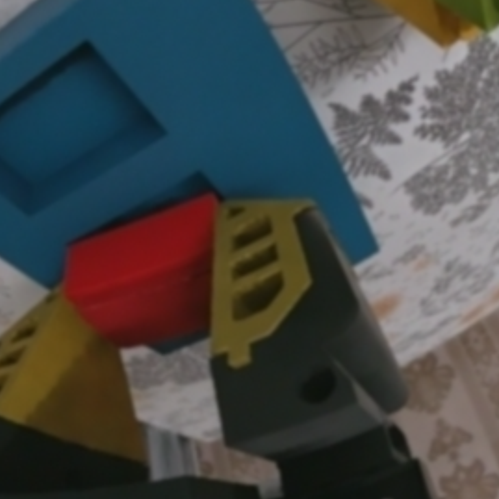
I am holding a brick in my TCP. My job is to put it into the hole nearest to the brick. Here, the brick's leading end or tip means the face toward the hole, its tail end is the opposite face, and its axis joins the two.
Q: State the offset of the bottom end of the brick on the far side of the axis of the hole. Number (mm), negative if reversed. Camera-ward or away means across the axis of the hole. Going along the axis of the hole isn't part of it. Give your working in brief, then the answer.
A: Leading end at (160, 251), hole at (159, 238)
Gap along the axis ≈ 5.4 mm
Pushed straight in, it lands at (158, 238)
Its miss has a component of 0.3 px away from the camera
Scale that way ≈ 1.98 px/mm
Offset = 0.3 / 1.98 = 0.2 mm
Answer: 0.2
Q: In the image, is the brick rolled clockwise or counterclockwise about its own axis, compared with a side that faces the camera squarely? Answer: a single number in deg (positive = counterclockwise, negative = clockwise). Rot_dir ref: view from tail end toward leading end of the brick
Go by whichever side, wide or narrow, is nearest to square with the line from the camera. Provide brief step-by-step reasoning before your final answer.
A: Across its leading end, its midline runs from (95, 273) to (231, 225)
Square to the camera, that would run from (84, 255) to (235, 245)
So it's rolled about 23° counterclockwise
Answer: 23
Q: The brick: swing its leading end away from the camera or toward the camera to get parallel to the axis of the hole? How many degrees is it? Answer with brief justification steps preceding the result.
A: If it were straight, the brick would be seen about 52° from end-on
It's seen about 50° from end-on
Its tail end leans 52 - 50 = 2° toward the camera, so its leading end points away from the camera
Answer: toward, 2°
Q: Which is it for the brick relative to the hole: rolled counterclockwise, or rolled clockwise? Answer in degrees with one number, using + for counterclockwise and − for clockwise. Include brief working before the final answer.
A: Across its leading end, its midline runs from (95, 273) to (231, 225)
Matched to the hole, that would run from (100, 278) to (227, 219)
So it's rolled about 8° clockwise
Answer: -8
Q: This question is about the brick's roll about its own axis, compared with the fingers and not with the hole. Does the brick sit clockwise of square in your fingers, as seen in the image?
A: Yes
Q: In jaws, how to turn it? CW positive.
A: -8°
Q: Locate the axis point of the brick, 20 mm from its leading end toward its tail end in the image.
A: (163, 304)
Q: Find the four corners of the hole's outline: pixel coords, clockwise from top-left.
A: (64, 244), (199, 169), (250, 228), (128, 289)
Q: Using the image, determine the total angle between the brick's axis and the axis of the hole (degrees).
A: 4°
